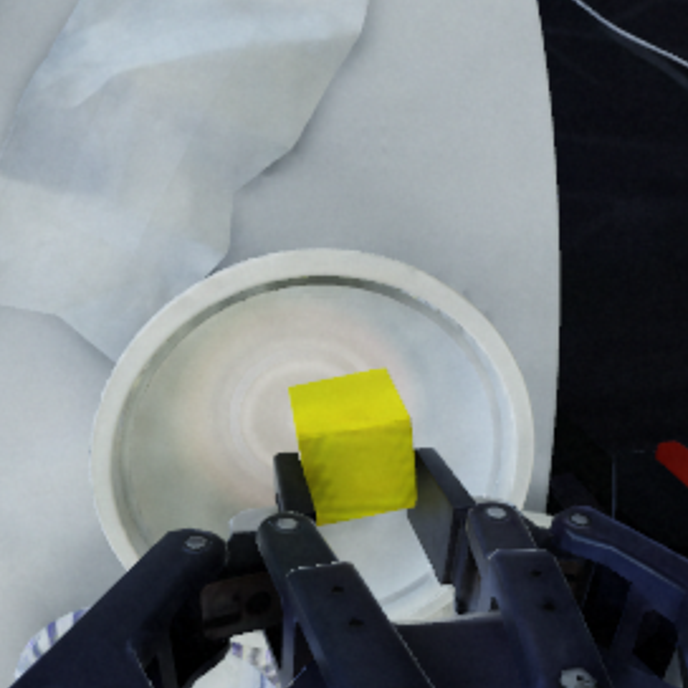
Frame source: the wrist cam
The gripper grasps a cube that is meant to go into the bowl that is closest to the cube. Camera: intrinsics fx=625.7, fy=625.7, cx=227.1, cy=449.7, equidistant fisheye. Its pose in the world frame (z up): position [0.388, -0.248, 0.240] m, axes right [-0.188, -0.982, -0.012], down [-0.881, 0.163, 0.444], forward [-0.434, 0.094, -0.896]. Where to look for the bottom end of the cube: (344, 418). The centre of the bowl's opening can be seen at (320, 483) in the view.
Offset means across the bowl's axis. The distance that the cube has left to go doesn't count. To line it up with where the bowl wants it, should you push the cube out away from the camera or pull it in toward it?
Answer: Push out

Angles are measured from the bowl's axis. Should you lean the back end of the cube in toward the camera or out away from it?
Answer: toward

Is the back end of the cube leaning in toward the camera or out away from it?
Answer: away

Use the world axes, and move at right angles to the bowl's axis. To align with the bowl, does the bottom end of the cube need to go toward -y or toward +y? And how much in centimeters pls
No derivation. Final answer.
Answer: +y, 0.89 cm

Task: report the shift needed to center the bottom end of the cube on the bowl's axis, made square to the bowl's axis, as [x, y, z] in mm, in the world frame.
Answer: [-28.2, 8.9, 0.0]

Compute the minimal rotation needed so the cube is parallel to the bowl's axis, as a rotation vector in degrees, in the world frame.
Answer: [1, 7, 0]

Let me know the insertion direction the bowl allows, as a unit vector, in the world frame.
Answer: [0.00, 0.00, -1.00]

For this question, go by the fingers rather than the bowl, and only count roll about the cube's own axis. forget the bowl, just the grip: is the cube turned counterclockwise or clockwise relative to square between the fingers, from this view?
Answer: counterclockwise

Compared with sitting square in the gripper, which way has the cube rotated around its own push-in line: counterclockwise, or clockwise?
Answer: It has rotated counterclockwise, by 11 degrees.
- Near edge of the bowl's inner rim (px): (255, 286)
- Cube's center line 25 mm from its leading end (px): (358, 466)
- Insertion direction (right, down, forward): [0.01, -0.44, 0.90]
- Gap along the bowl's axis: 1.33 cm
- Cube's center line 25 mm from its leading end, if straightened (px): (358, 457)
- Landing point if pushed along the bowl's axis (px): (337, 401)
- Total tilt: 7 degrees
